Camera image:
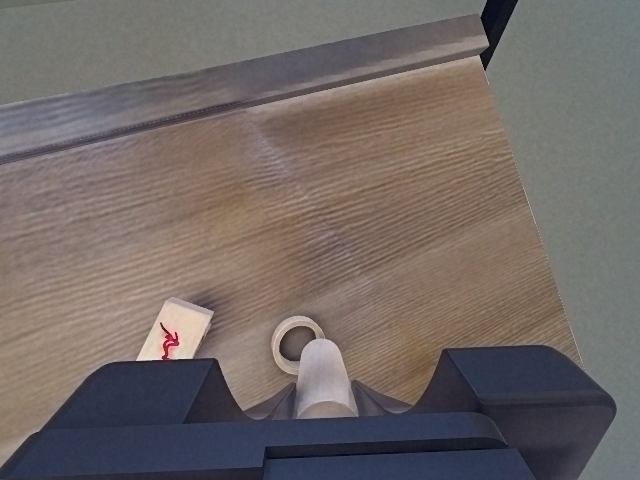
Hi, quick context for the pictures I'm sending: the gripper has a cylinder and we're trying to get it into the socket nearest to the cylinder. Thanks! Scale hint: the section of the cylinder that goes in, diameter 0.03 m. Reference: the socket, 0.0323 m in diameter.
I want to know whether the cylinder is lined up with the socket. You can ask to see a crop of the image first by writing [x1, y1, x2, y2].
[250, 300, 410, 460]
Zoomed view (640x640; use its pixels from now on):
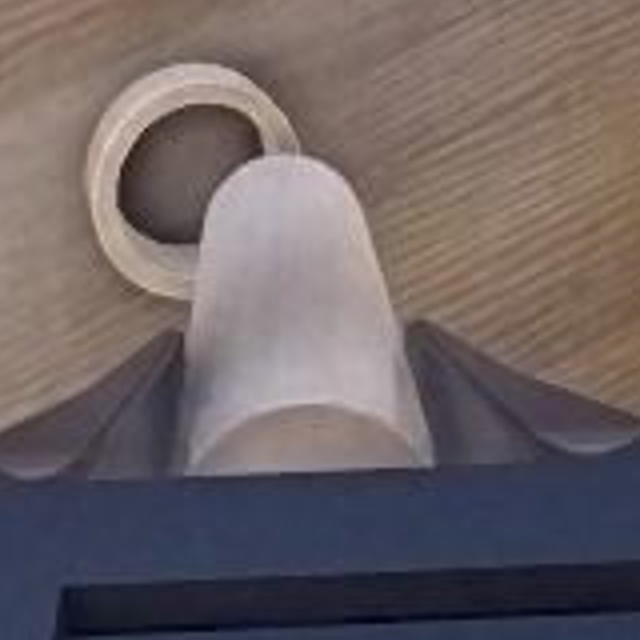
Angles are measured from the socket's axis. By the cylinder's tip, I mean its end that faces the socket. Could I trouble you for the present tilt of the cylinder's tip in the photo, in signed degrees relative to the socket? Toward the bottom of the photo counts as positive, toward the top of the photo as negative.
+2°
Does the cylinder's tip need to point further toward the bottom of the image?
No
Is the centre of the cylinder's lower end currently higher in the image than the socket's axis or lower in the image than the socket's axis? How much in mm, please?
5 mm lower
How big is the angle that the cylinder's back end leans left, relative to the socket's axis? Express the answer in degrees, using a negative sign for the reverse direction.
14
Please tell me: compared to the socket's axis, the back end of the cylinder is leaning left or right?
Left
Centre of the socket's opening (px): [201, 188]
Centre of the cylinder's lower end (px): [284, 238]
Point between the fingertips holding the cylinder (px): [289, 352]
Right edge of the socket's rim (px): [284, 181]
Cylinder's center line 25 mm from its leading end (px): [288, 292]
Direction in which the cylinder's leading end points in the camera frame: [-0.02, 0.08, 1.00]
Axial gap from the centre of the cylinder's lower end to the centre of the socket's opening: 16 mm
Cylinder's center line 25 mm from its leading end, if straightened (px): [324, 296]
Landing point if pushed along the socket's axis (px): [262, 206]
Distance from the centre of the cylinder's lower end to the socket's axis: 13 mm
